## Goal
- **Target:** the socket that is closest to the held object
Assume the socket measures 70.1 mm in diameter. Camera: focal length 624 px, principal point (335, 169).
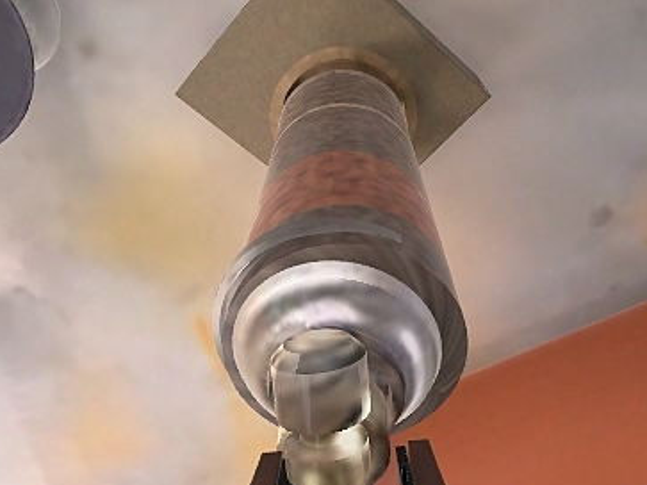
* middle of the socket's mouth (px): (343, 119)
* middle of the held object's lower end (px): (342, 132)
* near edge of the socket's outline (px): (342, 58)
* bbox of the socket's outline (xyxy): [281, 58, 405, 175]
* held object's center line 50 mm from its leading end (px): (343, 170)
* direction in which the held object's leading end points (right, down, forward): [0.01, -0.39, 0.92]
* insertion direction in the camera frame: [0.01, -0.42, 0.91]
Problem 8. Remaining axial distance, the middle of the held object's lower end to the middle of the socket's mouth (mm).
Can't tell exactly from this far: about 11 to 48 mm. A closer look would help.
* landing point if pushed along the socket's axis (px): (342, 109)
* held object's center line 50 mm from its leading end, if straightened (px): (342, 174)
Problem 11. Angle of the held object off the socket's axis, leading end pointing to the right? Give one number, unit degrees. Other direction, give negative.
0
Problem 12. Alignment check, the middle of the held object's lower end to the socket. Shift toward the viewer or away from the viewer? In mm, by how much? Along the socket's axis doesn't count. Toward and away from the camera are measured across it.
away, 6.1 mm
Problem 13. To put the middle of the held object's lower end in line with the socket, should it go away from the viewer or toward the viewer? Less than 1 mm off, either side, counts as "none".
away
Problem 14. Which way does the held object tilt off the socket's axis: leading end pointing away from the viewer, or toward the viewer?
away
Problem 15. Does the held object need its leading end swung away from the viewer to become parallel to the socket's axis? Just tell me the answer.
no
